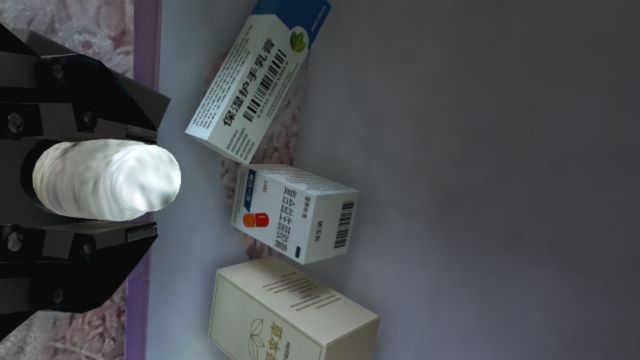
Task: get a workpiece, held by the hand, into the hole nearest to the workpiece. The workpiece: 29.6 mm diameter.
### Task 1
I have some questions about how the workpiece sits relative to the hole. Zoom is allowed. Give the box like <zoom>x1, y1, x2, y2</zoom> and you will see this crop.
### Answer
<zoom>0, 90, 270, 360</zoom>
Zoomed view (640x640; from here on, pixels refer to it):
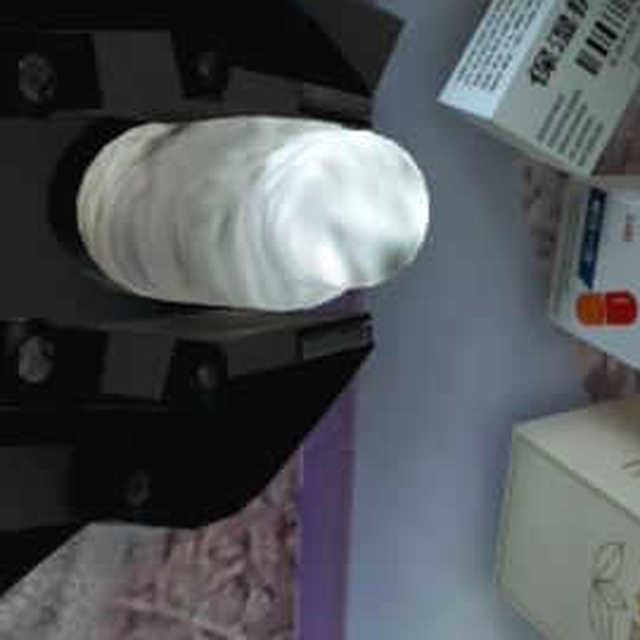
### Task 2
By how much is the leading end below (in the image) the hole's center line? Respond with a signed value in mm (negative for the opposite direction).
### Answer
0.1
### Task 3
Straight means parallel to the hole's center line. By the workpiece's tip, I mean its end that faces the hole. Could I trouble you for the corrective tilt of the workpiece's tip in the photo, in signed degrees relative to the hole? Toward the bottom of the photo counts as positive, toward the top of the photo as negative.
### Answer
-12°
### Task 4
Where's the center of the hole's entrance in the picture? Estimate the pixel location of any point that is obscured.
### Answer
(171, 199)
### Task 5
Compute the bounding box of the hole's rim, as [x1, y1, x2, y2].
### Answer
[48, 99, 278, 295]
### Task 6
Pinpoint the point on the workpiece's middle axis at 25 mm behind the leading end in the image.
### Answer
(249, 209)
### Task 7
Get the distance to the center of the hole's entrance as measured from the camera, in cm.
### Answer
20.0 cm
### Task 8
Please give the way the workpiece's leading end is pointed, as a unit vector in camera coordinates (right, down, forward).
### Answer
[-0.82, 0.00, 0.57]
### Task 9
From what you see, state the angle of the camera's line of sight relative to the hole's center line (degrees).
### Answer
20°
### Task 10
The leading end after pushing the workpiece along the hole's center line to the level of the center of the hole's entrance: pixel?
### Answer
(161, 202)
